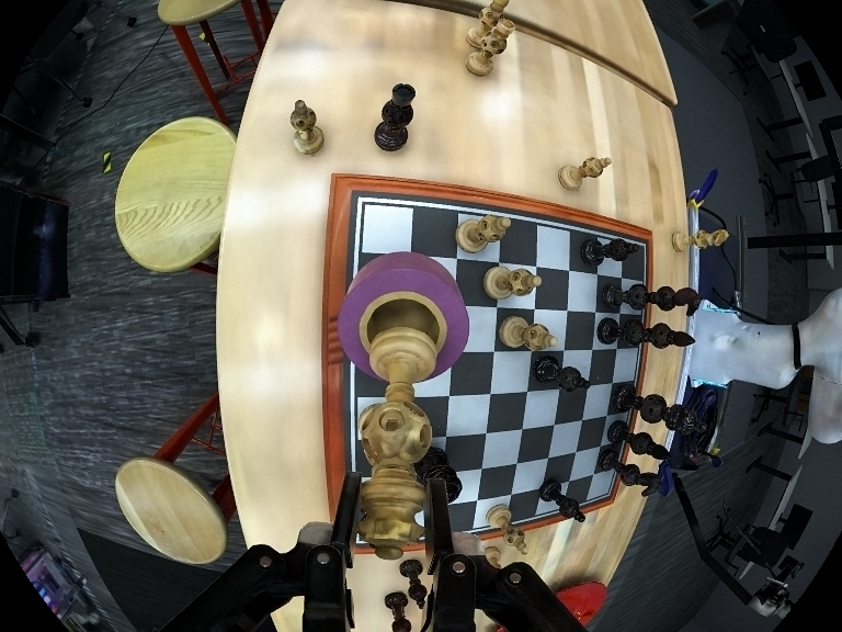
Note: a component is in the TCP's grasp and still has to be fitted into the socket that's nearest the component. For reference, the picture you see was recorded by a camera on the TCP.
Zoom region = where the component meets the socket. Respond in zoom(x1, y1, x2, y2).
zoom(220, 180, 620, 580)
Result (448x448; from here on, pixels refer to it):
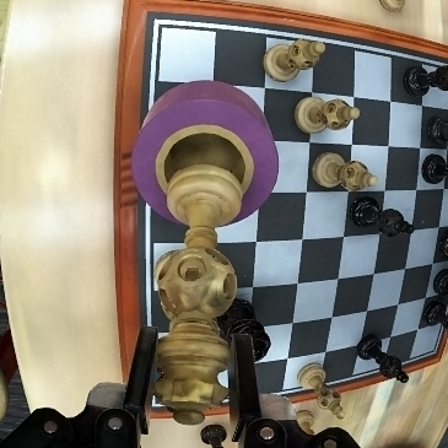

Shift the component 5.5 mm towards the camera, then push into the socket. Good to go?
Not yet. Swing the component's rear end 15 degrees towards the camera, pivoting on its leading end. Then make that move, and push it straight in.

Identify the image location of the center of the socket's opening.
(204, 170)

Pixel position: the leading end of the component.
(205, 191)

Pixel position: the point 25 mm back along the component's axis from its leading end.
(203, 233)

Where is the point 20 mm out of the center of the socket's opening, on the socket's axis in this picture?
(204, 192)

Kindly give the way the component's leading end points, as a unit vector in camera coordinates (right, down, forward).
[0.00, -0.67, 0.74]

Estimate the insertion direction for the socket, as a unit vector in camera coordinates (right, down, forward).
[-0.03, -0.46, 0.89]

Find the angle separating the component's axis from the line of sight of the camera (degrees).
48 degrees

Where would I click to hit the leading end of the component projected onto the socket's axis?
(204, 181)

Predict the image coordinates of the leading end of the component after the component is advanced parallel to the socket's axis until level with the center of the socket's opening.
(205, 180)
